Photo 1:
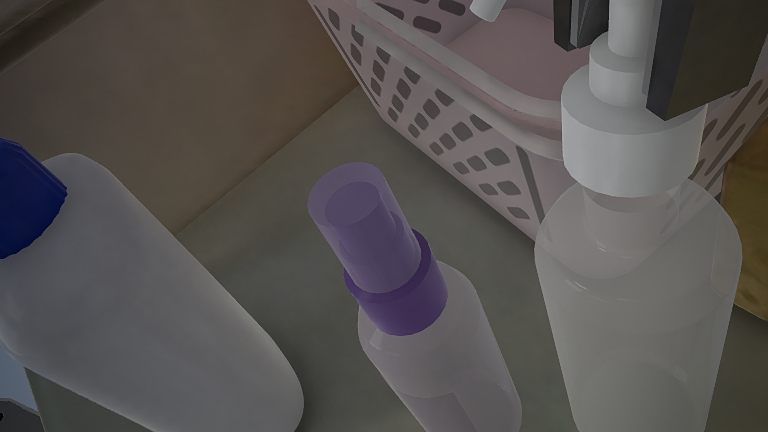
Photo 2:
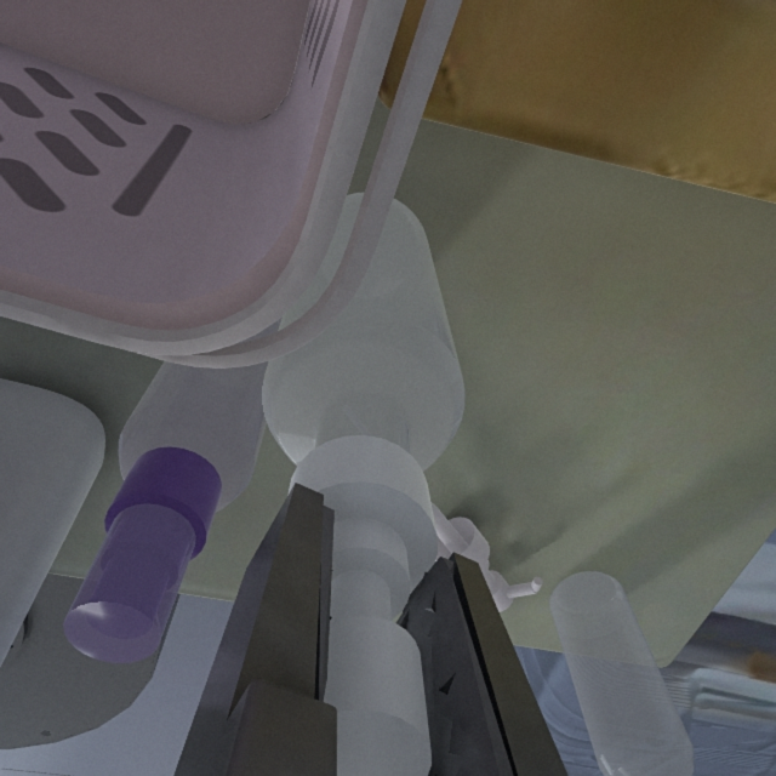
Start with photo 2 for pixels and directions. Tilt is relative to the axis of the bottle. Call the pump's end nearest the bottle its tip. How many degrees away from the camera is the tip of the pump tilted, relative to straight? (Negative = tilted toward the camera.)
6°

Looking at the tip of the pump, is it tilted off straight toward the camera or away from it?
Away

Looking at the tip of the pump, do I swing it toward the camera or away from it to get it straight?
Toward
